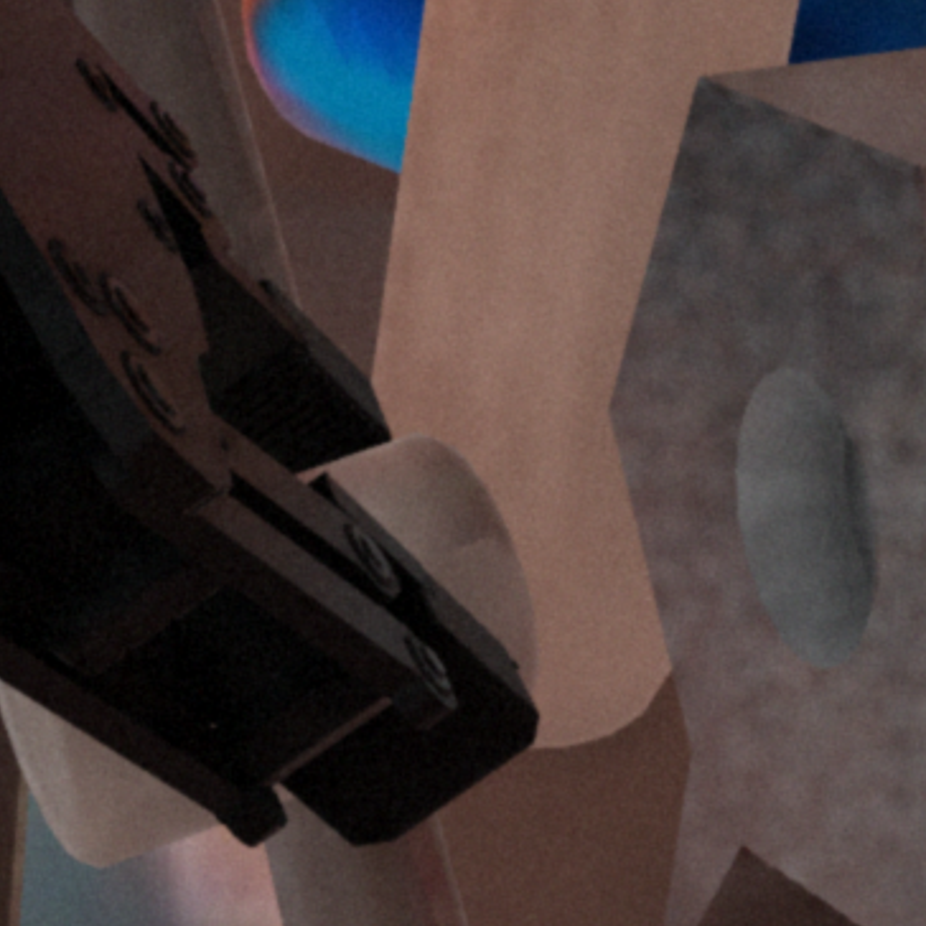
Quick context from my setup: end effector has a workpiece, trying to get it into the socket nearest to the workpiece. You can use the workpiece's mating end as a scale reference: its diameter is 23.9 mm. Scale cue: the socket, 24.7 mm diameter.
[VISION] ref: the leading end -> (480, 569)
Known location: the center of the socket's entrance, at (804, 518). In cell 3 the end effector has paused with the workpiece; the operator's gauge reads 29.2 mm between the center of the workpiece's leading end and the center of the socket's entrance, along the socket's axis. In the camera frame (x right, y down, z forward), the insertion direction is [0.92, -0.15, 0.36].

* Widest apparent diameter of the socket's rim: 301 px
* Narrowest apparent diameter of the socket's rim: 131 px
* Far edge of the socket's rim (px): (740, 528)
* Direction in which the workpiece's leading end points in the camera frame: [0.91, -0.32, 0.27]
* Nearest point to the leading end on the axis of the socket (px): (477, 571)
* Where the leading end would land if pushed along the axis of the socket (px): (807, 516)

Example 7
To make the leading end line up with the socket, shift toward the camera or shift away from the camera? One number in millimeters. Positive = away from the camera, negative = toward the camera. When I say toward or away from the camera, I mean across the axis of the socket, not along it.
0.6

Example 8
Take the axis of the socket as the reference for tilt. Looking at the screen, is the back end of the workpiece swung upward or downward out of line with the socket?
downward

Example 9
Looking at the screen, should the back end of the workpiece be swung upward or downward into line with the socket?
upward

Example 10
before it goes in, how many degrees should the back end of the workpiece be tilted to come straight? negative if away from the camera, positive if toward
+5°

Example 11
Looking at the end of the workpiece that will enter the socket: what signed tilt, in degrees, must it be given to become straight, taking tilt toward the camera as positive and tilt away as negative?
-5°
